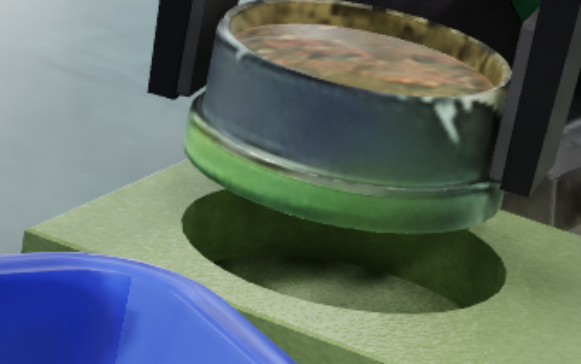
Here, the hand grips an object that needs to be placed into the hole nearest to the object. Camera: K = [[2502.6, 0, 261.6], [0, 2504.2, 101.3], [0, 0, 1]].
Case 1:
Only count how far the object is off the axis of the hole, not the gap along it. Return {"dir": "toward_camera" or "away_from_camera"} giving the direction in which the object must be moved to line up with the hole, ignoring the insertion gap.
{"dir": "toward_camera"}
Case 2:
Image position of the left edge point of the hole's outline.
(182,215)
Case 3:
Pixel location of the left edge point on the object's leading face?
(182,142)
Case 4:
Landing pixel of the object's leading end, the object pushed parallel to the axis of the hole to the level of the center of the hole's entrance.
(331,229)
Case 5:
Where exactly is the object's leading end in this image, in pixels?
(341,173)
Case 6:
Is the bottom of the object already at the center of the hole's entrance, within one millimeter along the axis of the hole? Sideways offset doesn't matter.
No
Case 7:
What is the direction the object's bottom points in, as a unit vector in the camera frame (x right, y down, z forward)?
[-0.17, 0.93, 0.31]
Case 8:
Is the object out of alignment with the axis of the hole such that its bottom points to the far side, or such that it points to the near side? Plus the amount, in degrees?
0 degrees
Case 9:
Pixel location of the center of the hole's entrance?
(344,245)
